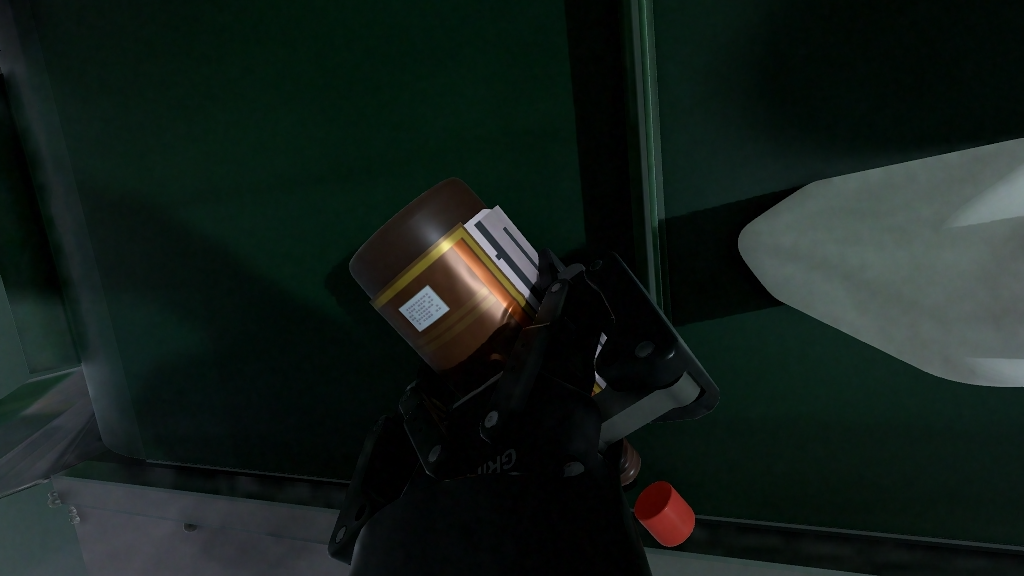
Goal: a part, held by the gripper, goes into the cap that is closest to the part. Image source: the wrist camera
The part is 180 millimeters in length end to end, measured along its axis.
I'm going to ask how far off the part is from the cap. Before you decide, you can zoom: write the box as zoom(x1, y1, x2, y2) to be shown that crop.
zoom(580, 426, 730, 576)
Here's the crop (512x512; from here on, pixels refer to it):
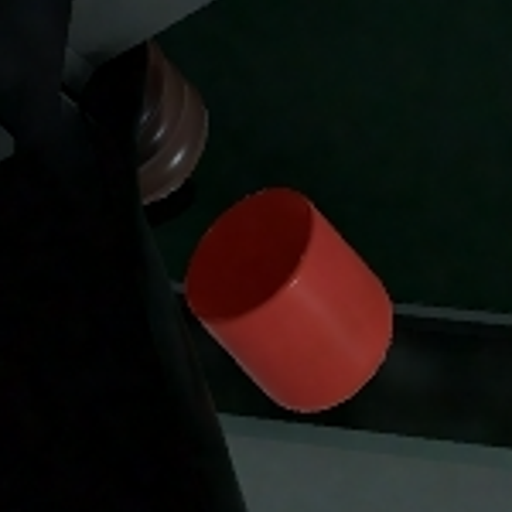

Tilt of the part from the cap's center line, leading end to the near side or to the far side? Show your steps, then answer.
If it were straight, the part would be seen about 64° from end-on
It's seen about 50° from end-on
Its tail end leans 64 - 50 = 14° to the near side, so its leading end points to the far side
Answer: Far side

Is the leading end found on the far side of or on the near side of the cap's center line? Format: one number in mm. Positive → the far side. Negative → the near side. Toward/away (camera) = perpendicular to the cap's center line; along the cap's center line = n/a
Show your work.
Leading end at (149, 145), cap at (247, 251)
Gap along the axis ≈ 28.3 mm
Pushed straight in, it lands at (267, 277)
Its miss has a component of 32.2 px to the near side
Scale that way ≈ 3.67 px/mm
Offset = 32.2 / 3.67 = 8.8 mm
Answer: -8.8
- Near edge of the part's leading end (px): (185, 186)
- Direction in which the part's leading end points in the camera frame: [0.64, 0.74, 0.19]
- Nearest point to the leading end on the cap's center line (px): (133, 125)
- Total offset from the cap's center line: 8.8 mm
